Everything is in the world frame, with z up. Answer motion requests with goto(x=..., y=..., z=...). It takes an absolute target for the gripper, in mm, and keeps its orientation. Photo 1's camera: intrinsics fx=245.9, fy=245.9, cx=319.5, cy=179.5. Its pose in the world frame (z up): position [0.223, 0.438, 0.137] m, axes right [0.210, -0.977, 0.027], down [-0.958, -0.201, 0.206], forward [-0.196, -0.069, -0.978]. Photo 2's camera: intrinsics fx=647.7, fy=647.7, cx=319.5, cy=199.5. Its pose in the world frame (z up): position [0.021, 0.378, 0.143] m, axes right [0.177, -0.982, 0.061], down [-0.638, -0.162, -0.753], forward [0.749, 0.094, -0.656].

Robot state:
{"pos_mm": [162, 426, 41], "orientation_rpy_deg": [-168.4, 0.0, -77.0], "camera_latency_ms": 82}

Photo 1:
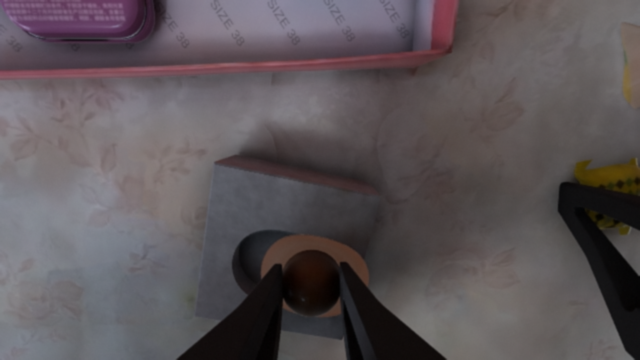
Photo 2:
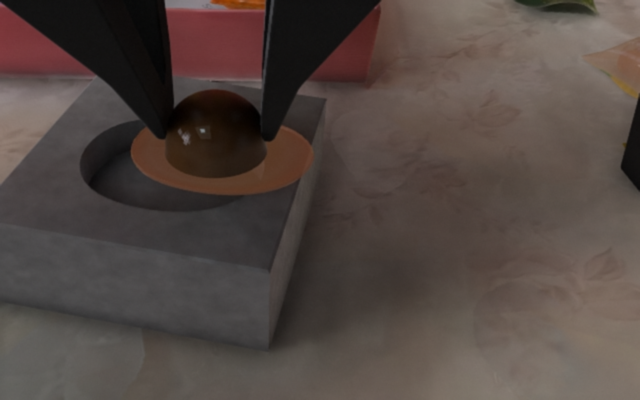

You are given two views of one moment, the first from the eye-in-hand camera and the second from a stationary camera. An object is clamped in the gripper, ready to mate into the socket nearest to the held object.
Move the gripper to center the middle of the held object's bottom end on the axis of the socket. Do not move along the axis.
goto(x=160, y=440, z=41)
